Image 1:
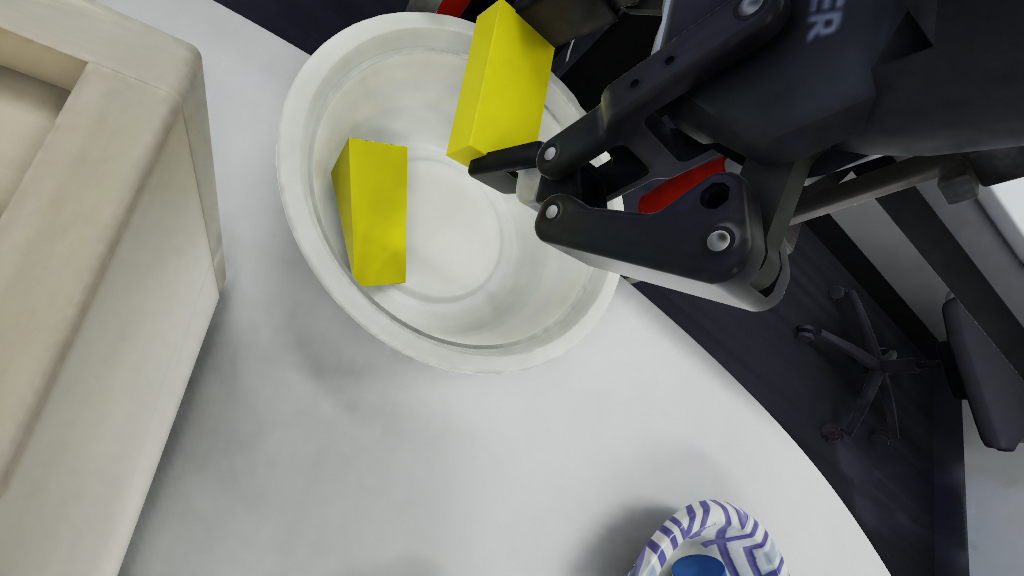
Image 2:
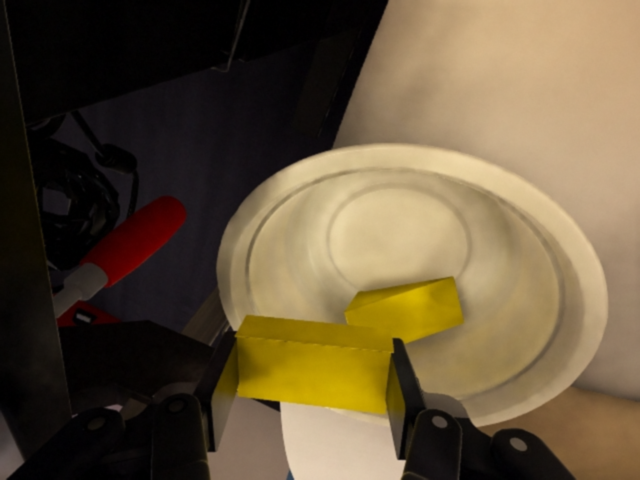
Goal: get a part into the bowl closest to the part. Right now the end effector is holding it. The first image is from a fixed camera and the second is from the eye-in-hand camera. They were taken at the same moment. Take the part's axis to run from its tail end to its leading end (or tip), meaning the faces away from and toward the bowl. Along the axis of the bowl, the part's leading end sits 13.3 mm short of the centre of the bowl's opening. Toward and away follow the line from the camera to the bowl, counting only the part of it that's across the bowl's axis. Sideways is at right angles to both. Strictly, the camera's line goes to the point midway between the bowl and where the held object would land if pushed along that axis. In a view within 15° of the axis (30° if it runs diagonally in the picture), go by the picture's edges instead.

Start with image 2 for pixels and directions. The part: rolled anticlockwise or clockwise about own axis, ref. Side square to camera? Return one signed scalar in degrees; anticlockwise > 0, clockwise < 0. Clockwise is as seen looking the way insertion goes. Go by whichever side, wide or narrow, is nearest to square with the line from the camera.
6
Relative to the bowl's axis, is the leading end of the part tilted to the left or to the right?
left
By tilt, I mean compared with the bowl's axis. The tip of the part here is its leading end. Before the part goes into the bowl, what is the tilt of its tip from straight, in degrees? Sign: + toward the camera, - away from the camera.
-14°
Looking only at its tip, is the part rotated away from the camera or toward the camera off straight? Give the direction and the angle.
Away from the camera, 14°
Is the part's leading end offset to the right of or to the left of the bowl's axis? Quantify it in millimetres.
left, 25.4 mm
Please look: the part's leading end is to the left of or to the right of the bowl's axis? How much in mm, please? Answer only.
left, 25.4 mm
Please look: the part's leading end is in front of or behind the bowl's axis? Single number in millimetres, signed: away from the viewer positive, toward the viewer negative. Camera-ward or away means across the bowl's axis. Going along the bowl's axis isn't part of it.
11.5
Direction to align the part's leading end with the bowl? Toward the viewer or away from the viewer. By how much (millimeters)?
toward, 11.5 mm
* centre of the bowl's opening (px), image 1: [487, 184]
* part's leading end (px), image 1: [491, 104]
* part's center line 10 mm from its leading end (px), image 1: [507, 95]
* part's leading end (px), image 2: [316, 351]
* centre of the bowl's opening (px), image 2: [384, 325]
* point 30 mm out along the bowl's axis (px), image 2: [376, 387]
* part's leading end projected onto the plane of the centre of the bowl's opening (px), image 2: [323, 327]
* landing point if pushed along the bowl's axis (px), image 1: [476, 121]
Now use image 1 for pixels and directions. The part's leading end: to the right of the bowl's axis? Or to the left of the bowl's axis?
left
